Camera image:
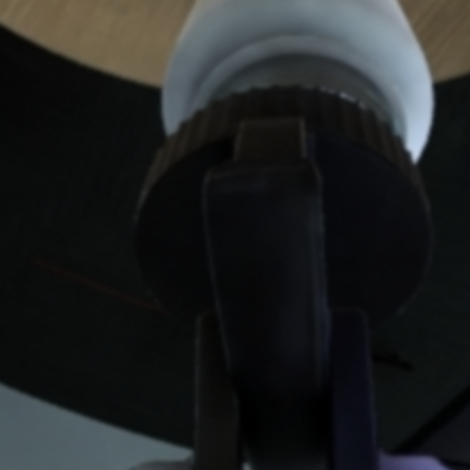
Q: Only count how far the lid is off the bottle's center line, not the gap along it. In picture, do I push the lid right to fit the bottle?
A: Yes
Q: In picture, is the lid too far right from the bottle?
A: No
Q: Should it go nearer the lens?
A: No
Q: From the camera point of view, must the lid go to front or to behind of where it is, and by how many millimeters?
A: To behind, 4 mm
